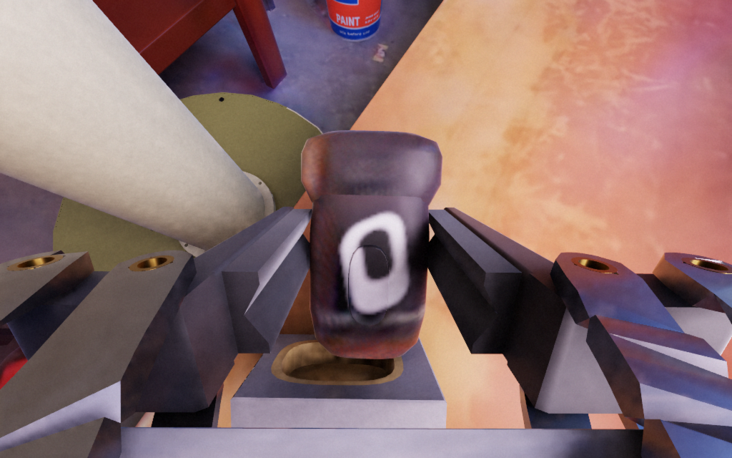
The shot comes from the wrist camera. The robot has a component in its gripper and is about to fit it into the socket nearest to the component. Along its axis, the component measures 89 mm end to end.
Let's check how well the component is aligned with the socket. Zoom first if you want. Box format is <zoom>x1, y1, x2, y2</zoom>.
<zoom>170, 80, 530, 440</zoom>
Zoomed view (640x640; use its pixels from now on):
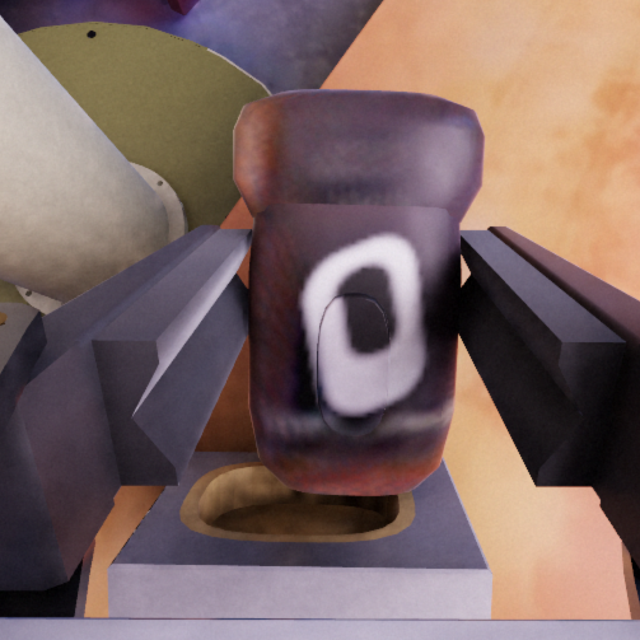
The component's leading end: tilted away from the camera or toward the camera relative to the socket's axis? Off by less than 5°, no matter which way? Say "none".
none
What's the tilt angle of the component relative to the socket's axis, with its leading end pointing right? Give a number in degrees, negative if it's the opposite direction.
0
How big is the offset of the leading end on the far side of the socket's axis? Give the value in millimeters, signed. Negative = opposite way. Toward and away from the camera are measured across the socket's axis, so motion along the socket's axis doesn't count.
6
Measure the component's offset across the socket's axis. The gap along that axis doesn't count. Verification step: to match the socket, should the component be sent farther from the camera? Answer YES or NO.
NO
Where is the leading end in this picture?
(349, 478)
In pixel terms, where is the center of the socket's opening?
(300, 495)
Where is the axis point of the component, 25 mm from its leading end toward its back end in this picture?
(351, 379)
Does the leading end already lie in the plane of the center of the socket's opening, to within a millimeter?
Yes
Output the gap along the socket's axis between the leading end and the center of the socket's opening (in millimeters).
0 mm
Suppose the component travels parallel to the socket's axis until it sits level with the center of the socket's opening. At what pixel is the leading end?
(348, 480)
